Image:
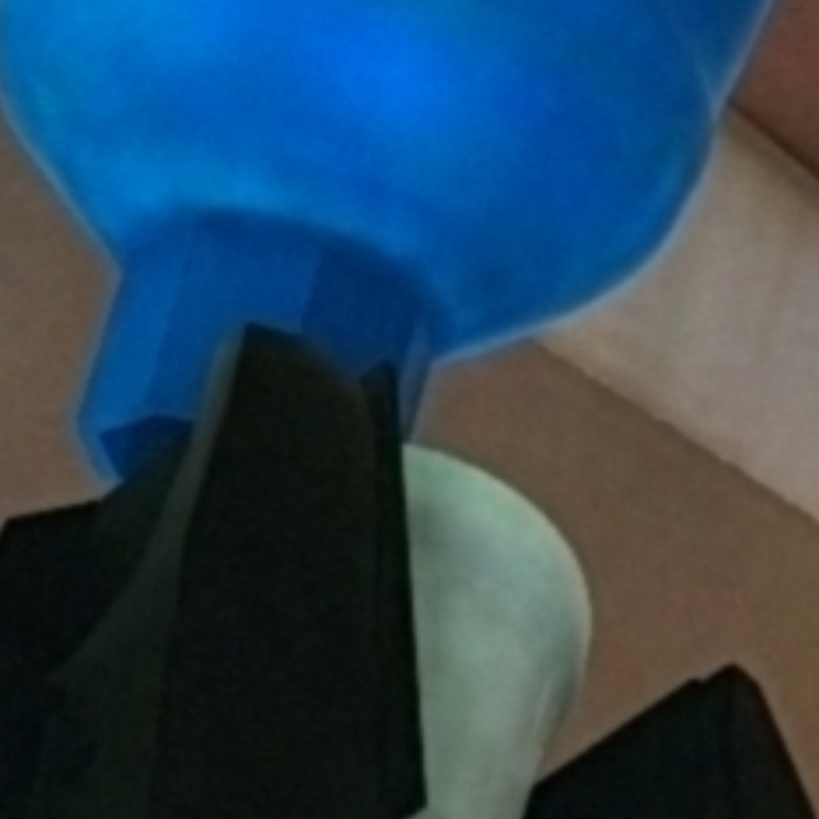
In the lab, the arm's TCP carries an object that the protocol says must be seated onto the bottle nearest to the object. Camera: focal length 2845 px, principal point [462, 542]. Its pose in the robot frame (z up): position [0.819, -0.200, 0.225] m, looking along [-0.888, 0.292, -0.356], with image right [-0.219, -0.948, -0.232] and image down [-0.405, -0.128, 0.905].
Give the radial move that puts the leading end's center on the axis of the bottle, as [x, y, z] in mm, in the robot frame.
[0.5, 11.5, 0.0]
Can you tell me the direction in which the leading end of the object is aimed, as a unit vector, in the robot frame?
[-0.38, 0.15, -0.91]
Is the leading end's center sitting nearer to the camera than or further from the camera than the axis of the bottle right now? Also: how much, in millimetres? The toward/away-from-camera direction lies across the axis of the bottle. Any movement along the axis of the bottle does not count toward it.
nearer, 3.8 mm
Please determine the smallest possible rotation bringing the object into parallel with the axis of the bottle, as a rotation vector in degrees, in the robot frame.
[-9, -23, 0]
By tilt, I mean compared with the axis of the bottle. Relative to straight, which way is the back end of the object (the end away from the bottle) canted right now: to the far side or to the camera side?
Camera side
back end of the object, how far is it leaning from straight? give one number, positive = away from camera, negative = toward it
-24°
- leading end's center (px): [383, 588]
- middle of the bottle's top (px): [232, 479]
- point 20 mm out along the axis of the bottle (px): [146, 776]
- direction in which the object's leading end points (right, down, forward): [0.15, -0.69, 0.71]
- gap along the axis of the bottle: 5.7 mm
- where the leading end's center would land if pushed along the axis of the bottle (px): [406, 505]
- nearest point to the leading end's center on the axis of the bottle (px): [208, 561]
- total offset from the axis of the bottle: 11.5 mm
